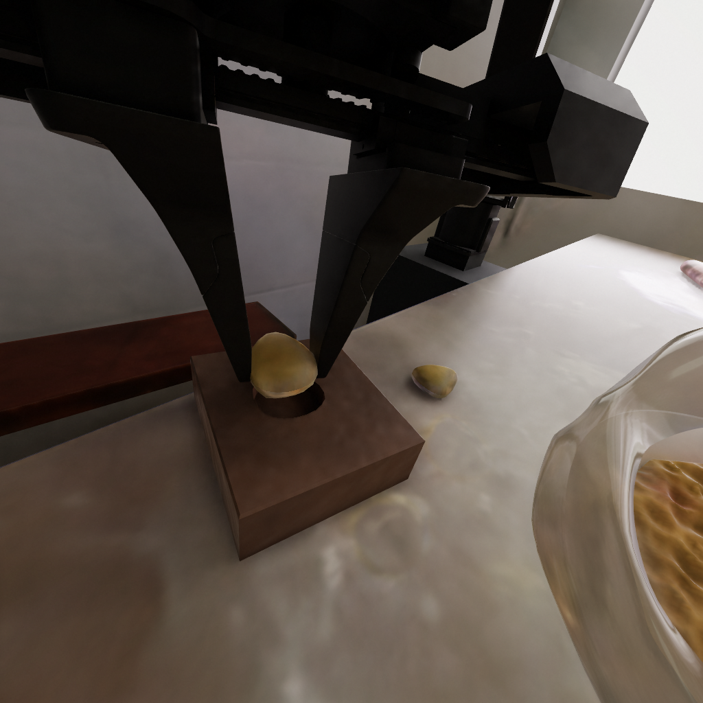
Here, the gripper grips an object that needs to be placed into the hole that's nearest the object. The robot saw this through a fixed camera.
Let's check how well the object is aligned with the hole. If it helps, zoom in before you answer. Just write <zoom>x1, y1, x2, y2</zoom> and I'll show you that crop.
<zoom>210, 310, 360, 460</zoom>
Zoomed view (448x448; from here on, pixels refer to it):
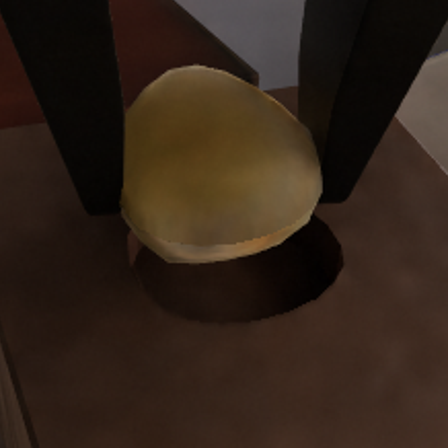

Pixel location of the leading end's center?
(205, 189)

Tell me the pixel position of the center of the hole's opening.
(229, 238)

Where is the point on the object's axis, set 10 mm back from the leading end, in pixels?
(211, 131)

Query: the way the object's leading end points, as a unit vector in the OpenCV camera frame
[-0.22, 0.74, 0.63]

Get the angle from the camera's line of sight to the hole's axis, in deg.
49°

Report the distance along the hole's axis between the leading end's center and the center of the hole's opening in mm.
7 mm

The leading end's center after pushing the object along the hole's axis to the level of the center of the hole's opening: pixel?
(202, 229)

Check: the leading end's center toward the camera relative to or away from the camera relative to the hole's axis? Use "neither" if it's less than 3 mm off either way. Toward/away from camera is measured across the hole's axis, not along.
neither

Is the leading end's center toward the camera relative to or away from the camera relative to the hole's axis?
Away

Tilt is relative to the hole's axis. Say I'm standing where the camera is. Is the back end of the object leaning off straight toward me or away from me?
Toward

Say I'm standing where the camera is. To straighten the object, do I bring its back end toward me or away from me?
Away

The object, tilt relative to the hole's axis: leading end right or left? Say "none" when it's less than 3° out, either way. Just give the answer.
none
